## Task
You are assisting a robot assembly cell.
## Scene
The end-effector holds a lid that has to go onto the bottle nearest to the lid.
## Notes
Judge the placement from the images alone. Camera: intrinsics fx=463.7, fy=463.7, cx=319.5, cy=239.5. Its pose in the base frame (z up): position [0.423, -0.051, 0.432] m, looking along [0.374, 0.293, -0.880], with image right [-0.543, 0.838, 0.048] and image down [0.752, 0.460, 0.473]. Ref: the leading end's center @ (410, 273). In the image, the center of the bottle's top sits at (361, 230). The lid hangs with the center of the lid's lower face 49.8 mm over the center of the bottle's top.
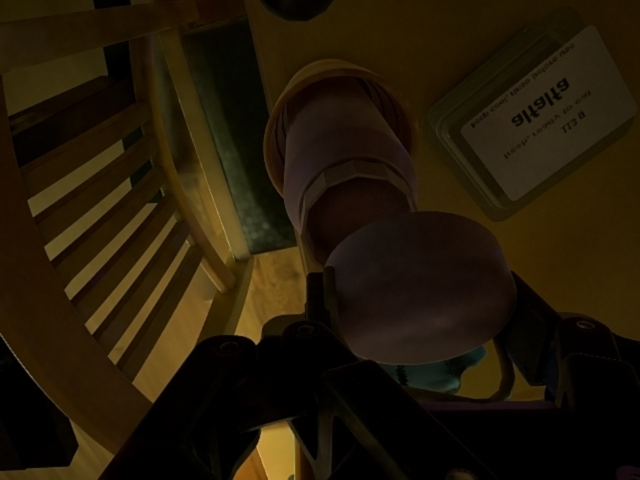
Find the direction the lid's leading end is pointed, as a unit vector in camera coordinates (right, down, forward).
[-0.03, -0.73, 0.68]
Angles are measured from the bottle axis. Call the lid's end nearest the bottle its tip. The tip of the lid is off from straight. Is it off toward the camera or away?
toward
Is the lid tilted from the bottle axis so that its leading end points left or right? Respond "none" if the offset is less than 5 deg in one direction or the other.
right
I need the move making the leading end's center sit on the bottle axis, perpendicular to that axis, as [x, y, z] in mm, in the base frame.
[12.9, -3.8, 0.0]
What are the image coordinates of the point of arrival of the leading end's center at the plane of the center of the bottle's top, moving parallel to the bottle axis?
(385, 211)
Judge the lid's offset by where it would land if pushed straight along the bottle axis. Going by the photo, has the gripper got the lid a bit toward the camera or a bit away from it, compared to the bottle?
A bit toward the camera, 5 mm.
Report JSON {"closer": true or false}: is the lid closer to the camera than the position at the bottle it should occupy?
{"closer": true}
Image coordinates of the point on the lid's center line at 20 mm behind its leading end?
(421, 324)
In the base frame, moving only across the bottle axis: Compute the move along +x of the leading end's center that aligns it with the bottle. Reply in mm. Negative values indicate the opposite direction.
+13
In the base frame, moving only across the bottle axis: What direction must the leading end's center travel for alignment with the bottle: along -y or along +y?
-y
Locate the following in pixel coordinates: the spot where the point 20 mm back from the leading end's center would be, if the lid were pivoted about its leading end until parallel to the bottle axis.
(425, 309)
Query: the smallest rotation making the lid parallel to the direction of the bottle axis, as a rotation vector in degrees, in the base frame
[9, -16, 0]
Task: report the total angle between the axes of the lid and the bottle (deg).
19
